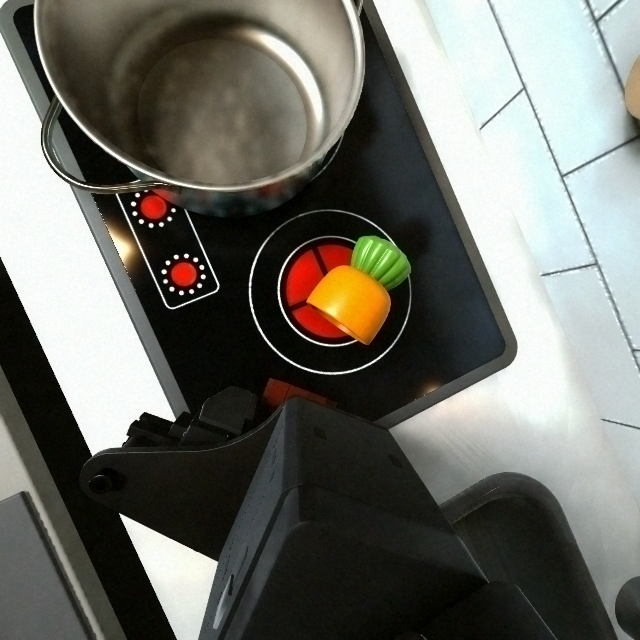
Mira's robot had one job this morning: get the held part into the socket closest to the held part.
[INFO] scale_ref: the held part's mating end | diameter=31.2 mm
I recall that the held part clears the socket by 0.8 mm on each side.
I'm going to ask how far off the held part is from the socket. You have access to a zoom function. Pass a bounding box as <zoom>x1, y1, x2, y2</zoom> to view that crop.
<zoom>230, 250, 460, 480</zoom>
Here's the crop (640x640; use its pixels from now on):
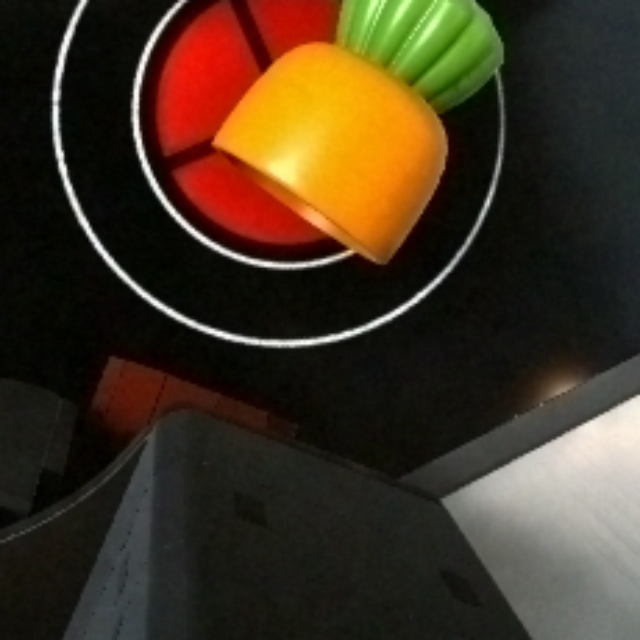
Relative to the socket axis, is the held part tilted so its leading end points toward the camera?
no
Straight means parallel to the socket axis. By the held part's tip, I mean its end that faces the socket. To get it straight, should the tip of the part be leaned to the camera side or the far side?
Lean it 11° to the camera side.
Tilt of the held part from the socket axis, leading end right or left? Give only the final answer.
left
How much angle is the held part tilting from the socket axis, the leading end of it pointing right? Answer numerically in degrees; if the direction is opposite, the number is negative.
-15
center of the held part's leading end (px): (205, 389)
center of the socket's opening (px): (297, 205)
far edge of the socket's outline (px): (295, 210)
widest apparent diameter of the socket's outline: 189 px
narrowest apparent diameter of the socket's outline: 12 px
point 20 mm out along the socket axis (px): (231, 298)
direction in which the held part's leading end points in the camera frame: [0.35, -0.91, 0.24]
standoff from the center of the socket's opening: 3.3 cm
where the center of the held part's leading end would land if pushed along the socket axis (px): (326, 218)
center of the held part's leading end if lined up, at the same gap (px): (187, 360)
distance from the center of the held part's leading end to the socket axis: 1.6 cm
